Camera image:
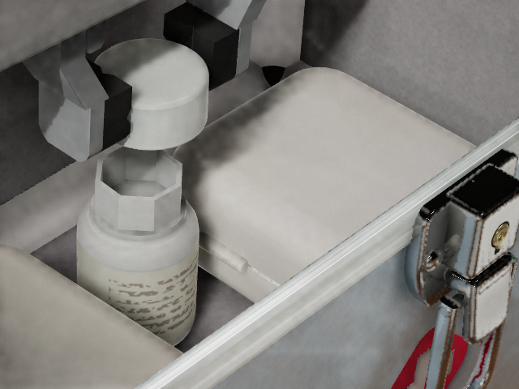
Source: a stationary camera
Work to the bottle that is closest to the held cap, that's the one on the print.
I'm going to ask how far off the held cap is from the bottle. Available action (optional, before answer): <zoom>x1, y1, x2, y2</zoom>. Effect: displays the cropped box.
<zoom>0, 30, 260, 290</zoom>
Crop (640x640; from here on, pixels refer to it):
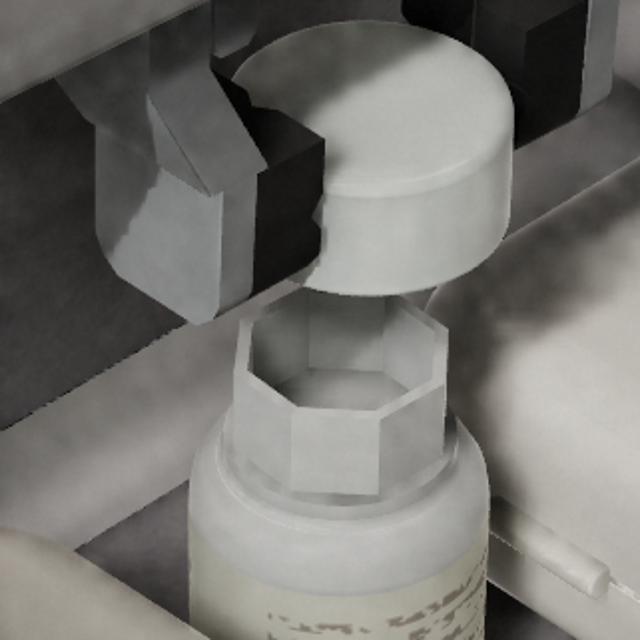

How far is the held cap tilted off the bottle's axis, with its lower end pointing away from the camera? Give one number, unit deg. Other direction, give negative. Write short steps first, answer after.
Lower end at [367, 210]
10 mm back along its center line: [368, 132]
If it were straight, that would be at [369, 132]
The difference has a component of 0.1 px nearer to the camera
At about 5.74 px/mm, that's 0.1 / 5.74 = 0.0 mm
Its back end leans asin(0.0 / 10) = 0° that way
Answer: 0

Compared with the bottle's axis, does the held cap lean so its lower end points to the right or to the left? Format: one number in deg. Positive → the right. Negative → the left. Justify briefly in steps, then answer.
Lower end at [367, 210]
10 mm back along its center line: [368, 132]
If it were straight, that would be at [369, 132]
The difference has a component of 0.5 px to the left
At about 9.79 px/mm, that's 0.5 / 9.79 = 0.1 mm
Its back end leans asin(0.1 / 10) = 1° that way, so its lower end points to the right
Answer: +1

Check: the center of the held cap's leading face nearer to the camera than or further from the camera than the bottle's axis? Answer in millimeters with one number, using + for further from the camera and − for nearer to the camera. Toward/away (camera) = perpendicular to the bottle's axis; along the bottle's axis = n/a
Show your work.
Lower end at [367, 210], bottle at [342, 350]
Gap along the axis ≈ 22.9 mm
Pushed straight on, it lands at [363, 381]
Its miss has a component of 30.1 px nearer to the camera
Scale that way ≈ 5.85 px/mm
Offset = 30.1 / 5.85 = 5.1 mm
Answer: -5.1

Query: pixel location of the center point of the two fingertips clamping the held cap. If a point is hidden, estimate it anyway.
[358, 197]

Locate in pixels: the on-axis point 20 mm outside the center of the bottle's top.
[344, 202]

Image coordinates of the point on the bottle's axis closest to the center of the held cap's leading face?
[345, 180]
